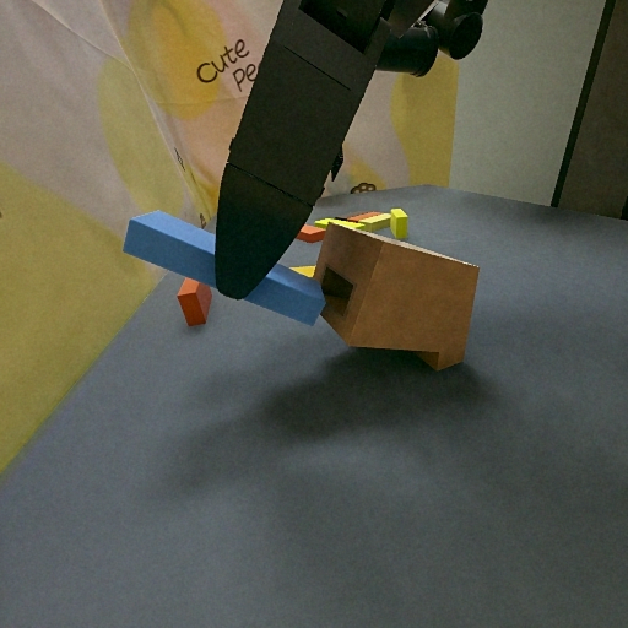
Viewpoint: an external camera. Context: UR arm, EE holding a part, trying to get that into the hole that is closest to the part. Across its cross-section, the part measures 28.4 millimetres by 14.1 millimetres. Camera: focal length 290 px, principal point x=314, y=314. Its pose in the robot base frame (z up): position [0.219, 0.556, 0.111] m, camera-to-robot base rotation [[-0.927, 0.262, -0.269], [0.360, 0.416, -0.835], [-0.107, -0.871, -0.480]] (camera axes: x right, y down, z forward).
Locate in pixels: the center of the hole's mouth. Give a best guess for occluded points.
x=334, y=290

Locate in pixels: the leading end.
x=316, y=302

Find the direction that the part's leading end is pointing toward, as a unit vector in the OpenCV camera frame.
[0.89, 0.36, 0.27]

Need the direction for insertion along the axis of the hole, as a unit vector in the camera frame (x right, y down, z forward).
[0.89, 0.10, 0.44]

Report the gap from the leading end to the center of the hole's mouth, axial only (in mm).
6 mm

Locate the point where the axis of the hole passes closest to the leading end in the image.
x=323, y=288

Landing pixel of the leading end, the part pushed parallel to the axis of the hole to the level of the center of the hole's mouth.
x=327, y=304

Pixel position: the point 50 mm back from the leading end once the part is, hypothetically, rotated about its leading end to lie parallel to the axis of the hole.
x=212, y=288

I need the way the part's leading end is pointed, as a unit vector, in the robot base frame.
[-0.80, 0.24, -0.54]

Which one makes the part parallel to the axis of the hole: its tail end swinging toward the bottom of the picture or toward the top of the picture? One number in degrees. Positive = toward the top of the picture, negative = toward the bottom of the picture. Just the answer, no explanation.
-14

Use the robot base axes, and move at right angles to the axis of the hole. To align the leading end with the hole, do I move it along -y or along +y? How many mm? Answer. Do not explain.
+y, 2 mm

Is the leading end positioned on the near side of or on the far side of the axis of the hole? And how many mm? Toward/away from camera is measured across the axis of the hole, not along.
Far side, 5 mm

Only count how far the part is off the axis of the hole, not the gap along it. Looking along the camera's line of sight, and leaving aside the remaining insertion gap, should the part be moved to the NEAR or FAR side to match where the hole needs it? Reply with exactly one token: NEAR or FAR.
NEAR

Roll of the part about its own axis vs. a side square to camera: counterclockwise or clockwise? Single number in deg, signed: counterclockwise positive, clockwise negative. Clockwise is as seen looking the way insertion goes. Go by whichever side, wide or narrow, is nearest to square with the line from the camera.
-19

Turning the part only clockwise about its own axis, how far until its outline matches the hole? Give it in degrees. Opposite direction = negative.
-5

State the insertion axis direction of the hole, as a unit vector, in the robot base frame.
[-0.92, 0.00, -0.40]

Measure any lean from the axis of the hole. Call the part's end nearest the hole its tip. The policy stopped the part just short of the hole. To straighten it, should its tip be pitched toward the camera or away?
Its tip should be pitched away from the camera.

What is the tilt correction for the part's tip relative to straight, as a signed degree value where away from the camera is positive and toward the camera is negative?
+10°

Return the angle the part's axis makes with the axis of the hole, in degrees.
18°
